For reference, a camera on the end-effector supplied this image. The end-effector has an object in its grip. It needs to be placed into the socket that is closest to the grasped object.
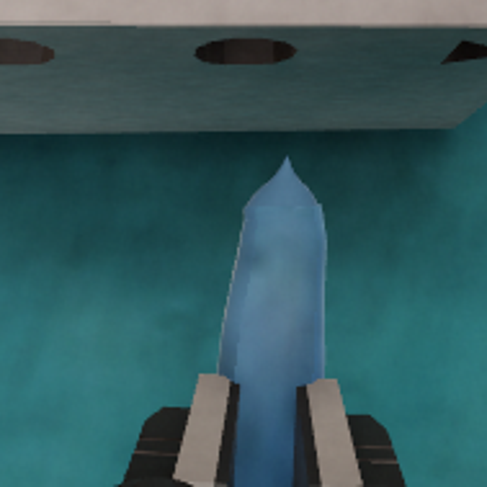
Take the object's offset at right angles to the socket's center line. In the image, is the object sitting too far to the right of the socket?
Yes
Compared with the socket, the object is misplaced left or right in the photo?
Right
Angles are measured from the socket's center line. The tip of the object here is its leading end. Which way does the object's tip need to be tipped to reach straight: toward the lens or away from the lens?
Away from the lens, by 7°.
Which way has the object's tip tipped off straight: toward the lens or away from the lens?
Toward the lens, by 7°.
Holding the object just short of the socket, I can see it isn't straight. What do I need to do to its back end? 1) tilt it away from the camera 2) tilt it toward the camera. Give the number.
2
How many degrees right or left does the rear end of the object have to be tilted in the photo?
6° right.
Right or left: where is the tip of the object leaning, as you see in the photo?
right
